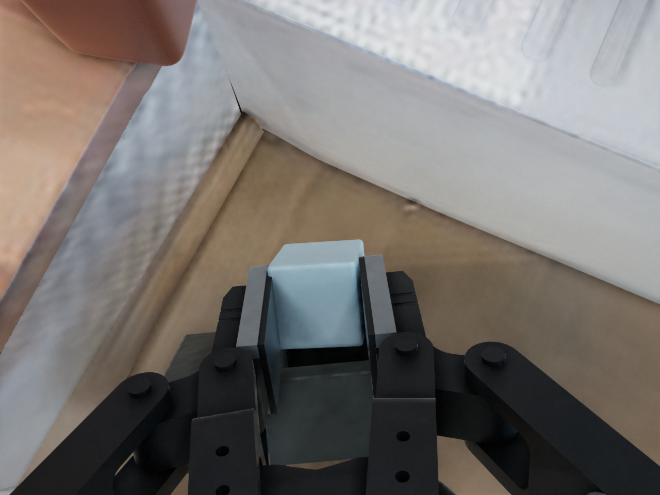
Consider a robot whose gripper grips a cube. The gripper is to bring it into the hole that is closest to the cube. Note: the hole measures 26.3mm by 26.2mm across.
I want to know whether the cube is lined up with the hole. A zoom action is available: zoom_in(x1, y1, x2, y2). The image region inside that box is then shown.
zoom_in(210, 200, 420, 410)
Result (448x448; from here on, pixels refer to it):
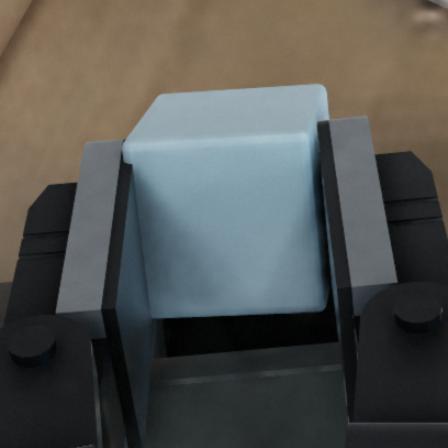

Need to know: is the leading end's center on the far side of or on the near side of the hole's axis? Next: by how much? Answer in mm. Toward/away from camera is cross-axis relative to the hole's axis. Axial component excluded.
near side, 3.3 mm

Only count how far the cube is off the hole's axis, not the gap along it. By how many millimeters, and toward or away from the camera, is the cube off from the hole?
3.3 mm toward the camera.

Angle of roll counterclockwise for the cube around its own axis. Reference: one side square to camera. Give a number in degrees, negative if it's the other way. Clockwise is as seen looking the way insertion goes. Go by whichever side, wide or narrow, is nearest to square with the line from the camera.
-10

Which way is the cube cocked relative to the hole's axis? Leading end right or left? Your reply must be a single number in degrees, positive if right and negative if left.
0

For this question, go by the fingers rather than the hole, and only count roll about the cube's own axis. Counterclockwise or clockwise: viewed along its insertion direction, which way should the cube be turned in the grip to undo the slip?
It should be turned counterclockwise in the grip.

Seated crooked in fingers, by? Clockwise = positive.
+7°

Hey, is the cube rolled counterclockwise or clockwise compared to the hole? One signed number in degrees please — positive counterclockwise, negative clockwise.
-8

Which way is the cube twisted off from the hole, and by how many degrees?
Clockwise, 8°

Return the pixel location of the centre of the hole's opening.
(247, 311)

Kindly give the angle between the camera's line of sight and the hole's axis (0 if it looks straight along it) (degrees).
68 degrees

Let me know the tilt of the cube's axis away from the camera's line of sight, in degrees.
69 degrees

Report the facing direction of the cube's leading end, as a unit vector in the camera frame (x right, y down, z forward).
[0.10, 0.96, 0.25]

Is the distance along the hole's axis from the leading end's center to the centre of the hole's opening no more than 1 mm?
no

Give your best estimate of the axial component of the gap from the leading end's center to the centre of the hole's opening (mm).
5.5 mm

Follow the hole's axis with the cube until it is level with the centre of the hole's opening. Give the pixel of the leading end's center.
(250, 320)

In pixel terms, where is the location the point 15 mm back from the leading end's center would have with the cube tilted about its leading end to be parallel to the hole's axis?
(235, 176)
